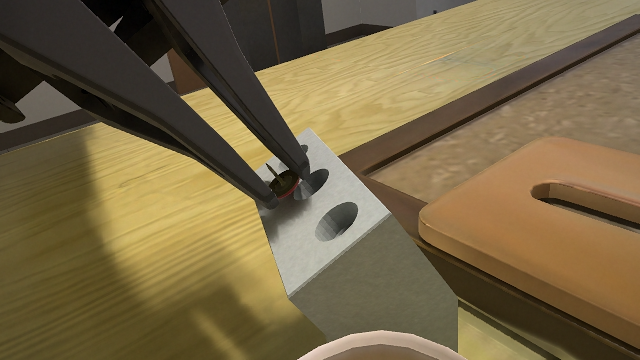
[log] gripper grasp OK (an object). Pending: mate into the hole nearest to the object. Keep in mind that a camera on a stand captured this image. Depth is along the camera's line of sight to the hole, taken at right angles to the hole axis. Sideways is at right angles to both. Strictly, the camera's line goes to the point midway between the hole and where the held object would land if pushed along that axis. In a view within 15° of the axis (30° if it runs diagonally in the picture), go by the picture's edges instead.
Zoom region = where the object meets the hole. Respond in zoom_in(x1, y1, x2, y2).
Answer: zoom_in(250, 140, 360, 250)
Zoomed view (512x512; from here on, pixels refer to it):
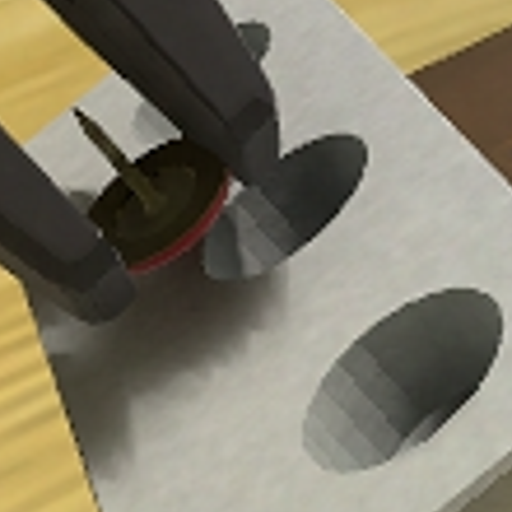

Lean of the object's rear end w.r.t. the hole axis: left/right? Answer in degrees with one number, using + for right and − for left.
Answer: +1.2

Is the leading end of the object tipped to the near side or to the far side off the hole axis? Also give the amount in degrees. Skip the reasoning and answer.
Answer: 8.1 degrees to the far side

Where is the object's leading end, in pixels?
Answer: x=175, y=226

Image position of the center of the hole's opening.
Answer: x=284, y=205

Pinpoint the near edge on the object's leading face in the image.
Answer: x=203, y=261

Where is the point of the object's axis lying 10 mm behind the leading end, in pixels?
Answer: x=81, y=116

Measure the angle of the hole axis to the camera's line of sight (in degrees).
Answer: 65.3

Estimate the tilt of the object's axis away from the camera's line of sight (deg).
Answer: 58.5

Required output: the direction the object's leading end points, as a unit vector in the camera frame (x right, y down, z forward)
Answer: [0.52, 0.66, 0.55]

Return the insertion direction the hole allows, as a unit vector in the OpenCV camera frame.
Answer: [0.58, 0.69, 0.42]

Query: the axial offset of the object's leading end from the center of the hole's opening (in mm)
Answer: 3.1

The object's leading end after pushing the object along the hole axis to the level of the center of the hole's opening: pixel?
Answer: x=205, y=260

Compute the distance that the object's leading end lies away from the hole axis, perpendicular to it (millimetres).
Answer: 6.0
